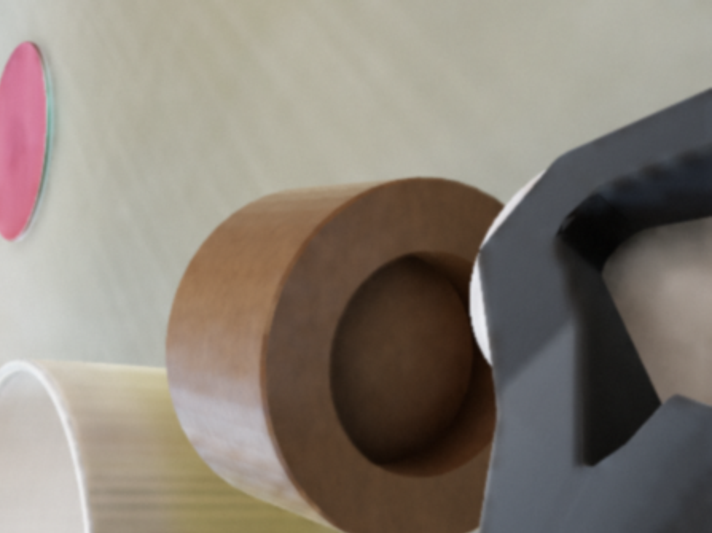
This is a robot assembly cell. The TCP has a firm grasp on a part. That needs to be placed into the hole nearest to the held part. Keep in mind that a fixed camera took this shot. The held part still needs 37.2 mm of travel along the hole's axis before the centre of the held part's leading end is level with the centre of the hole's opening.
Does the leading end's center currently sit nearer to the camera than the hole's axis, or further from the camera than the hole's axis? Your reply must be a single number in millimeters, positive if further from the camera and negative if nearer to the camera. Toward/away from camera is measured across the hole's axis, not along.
-4.9
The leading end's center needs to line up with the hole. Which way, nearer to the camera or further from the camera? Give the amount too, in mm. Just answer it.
4.9 mm further
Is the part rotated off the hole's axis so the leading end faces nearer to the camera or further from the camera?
Further
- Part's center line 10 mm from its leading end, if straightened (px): (684, 283)
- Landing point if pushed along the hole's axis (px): (407, 273)
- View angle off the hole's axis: 37°
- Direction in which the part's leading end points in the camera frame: [-0.04, -0.37, 0.93]
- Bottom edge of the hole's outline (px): (416, 477)
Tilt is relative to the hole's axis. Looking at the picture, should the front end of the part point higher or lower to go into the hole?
lower
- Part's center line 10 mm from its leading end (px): (653, 313)
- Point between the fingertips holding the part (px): (631, 303)
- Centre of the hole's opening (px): (427, 364)
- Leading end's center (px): (610, 280)
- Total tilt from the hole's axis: 26°
